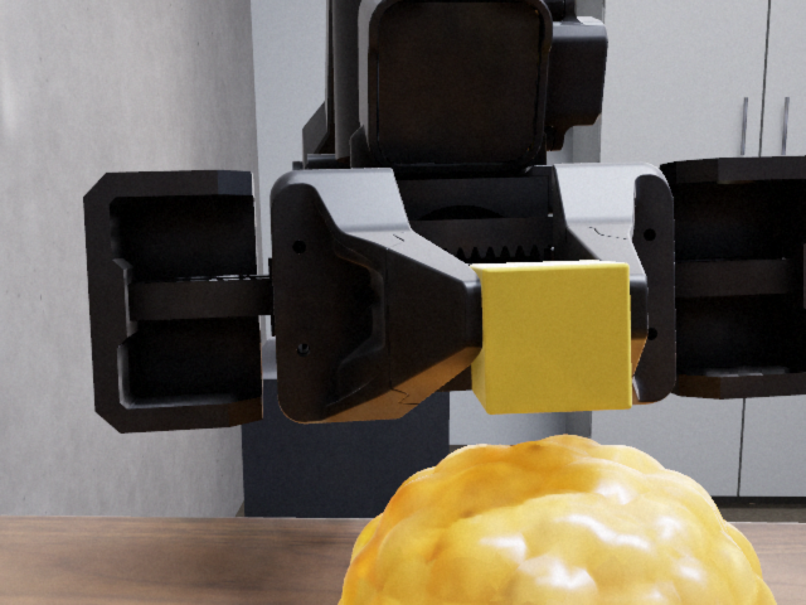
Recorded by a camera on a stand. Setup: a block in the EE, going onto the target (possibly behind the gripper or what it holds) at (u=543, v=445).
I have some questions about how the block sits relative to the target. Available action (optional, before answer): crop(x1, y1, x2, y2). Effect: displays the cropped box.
crop(390, 240, 720, 570)
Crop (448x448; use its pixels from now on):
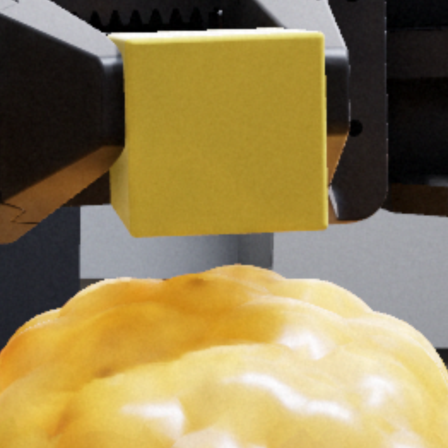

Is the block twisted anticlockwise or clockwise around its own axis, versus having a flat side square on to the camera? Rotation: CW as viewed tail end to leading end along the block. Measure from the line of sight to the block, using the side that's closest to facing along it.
anticlockwise

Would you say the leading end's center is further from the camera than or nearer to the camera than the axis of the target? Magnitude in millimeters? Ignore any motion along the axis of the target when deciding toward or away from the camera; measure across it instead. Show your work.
Leading end at (212, 218), target at (207, 279)
Gap along the axis ≈ 9.4 mm
Pushed straight on, it lands at (210, 286)
Its miss has a component of 7.0 px nearer to the camera
Scale that way ≈ 2.47 px/mm
Offset = 7.0 / 2.47 = 2.8 mm
Final answer: nearer, 2.8 mm

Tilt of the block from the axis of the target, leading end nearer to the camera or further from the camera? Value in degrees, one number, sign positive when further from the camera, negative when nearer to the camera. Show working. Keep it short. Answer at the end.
Leading end at (212, 218)
20 mm back along its center line: (208, 67)
If it were straight, that would be at (215, 69)
The difference has a component of 3.1 px further from the camera
At about 1.32 px/mm, that's 3.1 / 1.32 = 2.3 mm
Its tail end leans asin(2.3 / 20) = 7° that way, so its leading end points nearer to the camera
Final answer: -7

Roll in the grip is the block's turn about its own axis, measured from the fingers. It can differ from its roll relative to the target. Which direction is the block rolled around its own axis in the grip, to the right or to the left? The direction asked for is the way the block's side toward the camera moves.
left

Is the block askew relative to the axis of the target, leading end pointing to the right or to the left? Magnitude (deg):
right, 3°

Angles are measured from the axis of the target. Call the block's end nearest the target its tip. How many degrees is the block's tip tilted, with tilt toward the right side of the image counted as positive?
3°

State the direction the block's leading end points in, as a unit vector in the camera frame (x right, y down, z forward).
[0.03, 1.00, 0.06]

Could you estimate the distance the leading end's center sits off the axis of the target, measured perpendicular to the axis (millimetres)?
2.8 mm
